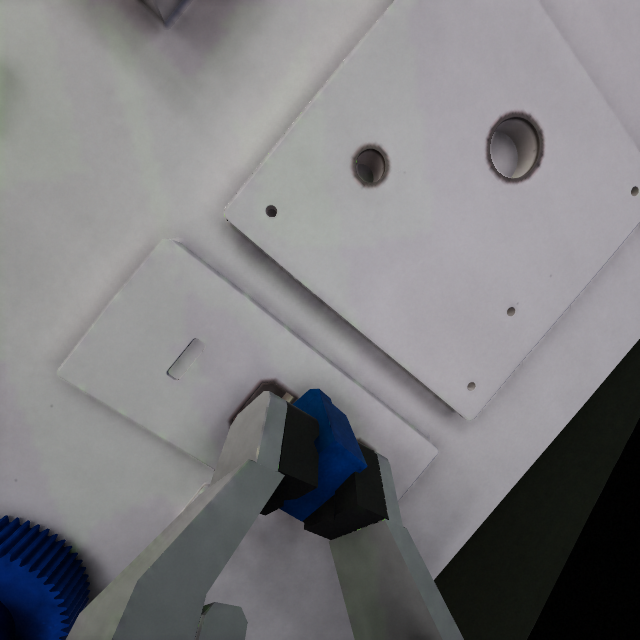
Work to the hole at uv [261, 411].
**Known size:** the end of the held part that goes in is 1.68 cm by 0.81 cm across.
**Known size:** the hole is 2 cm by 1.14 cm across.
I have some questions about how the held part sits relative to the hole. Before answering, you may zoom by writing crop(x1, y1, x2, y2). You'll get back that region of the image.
crop(190, 290, 400, 500)
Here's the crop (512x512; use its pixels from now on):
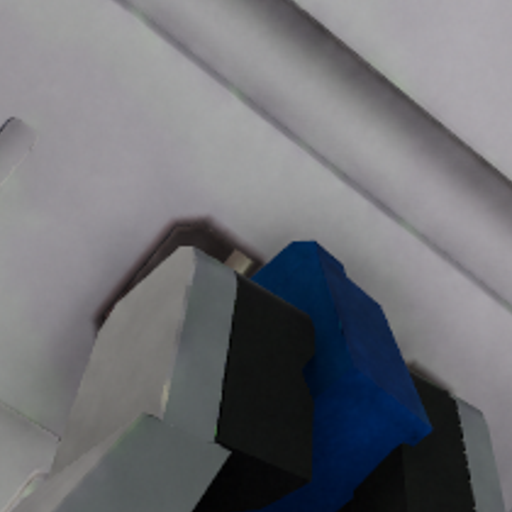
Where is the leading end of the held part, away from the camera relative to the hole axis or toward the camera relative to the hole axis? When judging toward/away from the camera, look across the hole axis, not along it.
Toward
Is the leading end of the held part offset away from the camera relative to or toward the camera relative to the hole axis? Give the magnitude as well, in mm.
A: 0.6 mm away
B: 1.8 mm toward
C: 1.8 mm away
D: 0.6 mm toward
B
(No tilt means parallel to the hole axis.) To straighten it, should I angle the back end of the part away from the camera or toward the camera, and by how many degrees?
Toward the camera, 11 degrees
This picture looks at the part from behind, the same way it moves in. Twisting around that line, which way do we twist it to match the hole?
Counterclockwise.
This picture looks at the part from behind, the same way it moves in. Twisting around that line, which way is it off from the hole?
Clockwise.
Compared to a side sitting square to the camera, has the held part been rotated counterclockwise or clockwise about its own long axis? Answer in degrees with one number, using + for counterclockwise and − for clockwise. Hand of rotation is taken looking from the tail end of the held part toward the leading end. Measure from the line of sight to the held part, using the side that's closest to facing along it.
+34
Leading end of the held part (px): (276, 289)
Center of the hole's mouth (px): (174, 296)
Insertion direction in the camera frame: [-0.15, -0.14, 0.98]
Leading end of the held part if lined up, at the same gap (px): (172, 310)
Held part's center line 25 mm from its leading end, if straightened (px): (300, 419)
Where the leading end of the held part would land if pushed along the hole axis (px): (274, 277)
